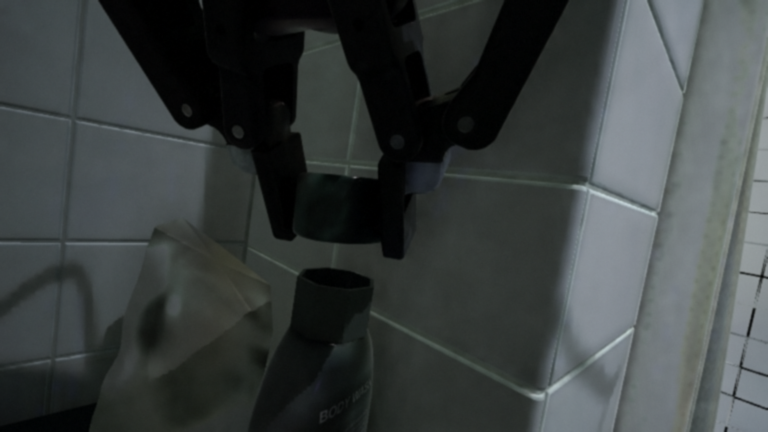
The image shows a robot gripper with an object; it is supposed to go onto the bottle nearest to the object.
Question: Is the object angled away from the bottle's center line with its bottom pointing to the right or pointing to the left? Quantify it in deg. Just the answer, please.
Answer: right, 2.9°

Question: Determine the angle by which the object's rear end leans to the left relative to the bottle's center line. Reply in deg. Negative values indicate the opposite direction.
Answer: 2.9

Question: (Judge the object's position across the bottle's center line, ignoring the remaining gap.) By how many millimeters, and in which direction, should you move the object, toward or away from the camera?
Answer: 4 mm away from the camera

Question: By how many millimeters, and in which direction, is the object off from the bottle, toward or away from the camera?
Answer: 4 mm toward the camera
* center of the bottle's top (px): [336, 277]
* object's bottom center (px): [340, 237]
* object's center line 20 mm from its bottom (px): [345, 185]
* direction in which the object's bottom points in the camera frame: [-0.10, 0.99, 0.06]
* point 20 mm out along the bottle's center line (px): [344, 227]
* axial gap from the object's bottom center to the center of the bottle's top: 0.017 m
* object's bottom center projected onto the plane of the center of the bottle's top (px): [334, 279]
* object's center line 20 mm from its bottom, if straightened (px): [348, 185]
